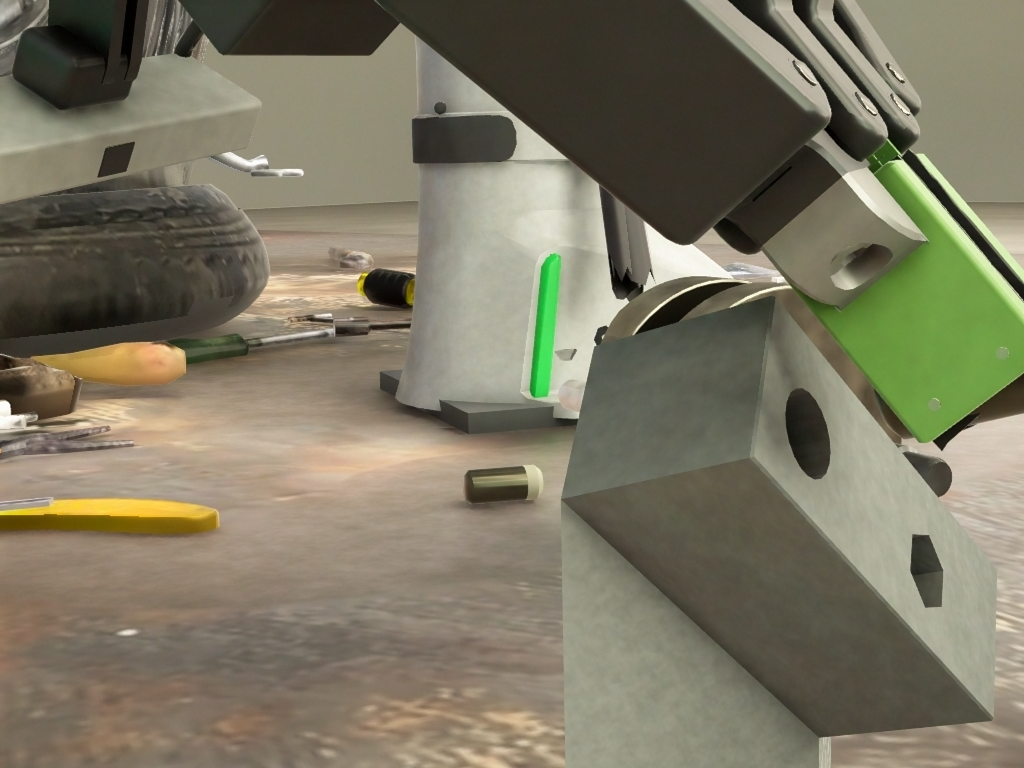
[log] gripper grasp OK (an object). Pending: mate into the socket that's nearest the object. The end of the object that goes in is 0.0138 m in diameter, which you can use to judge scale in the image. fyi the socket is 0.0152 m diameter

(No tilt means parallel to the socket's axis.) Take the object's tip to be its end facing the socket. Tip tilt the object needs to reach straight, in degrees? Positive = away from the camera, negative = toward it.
+8°
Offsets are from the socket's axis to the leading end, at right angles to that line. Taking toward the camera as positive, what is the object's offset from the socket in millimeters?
9.4 mm
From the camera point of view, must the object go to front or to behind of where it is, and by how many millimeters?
To behind, 9.4 mm
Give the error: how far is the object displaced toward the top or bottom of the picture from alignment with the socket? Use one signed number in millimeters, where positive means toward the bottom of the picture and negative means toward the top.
-2.9 mm
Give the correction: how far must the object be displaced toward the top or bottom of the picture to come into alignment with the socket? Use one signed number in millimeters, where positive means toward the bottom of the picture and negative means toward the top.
+2.9 mm
